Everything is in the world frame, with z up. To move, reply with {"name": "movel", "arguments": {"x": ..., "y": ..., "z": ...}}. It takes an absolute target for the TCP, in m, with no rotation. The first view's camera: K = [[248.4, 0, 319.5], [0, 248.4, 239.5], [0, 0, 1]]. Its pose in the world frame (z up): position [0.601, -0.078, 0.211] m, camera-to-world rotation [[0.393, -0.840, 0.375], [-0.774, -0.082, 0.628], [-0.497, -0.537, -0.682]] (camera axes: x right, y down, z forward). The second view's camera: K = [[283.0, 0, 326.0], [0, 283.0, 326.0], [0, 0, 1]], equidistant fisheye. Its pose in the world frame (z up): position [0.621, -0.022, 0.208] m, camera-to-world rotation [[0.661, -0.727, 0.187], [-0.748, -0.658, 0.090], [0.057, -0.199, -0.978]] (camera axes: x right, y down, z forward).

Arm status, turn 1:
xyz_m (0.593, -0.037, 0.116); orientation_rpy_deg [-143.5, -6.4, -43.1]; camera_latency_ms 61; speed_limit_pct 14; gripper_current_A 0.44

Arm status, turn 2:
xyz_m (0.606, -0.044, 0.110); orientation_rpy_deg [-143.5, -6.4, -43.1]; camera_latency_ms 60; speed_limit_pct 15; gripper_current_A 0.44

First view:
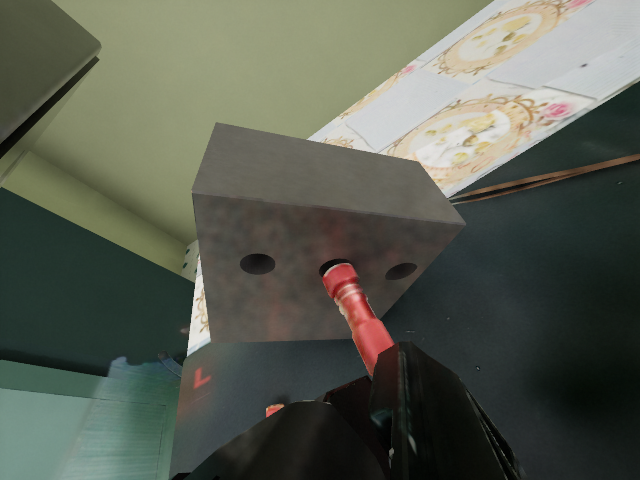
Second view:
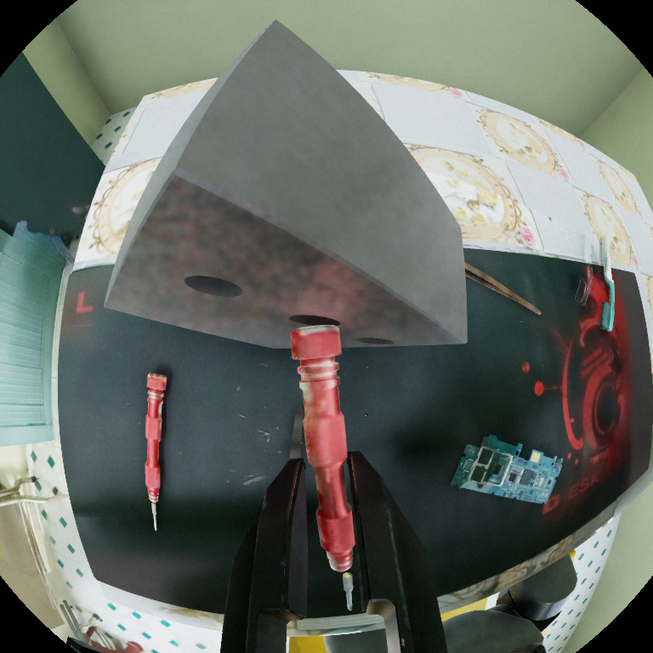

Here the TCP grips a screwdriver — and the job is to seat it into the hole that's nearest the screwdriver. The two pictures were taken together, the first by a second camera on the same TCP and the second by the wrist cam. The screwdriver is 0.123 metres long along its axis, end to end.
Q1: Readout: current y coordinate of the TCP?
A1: -0.044 m
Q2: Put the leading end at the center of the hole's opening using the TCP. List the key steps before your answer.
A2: Now at (0.606, -0.044, 0.110)
Move by (0.002, 0.001, 0.000)
x: 0.606 + 0.002 = 0.608
y: -0.044 + 0.001 = -0.043
z: 0.110 + 0.000 = 0.110
=> {"name": "movel", "arguments": {"x": 0.608, "y": -0.043, "z": 0.110}}
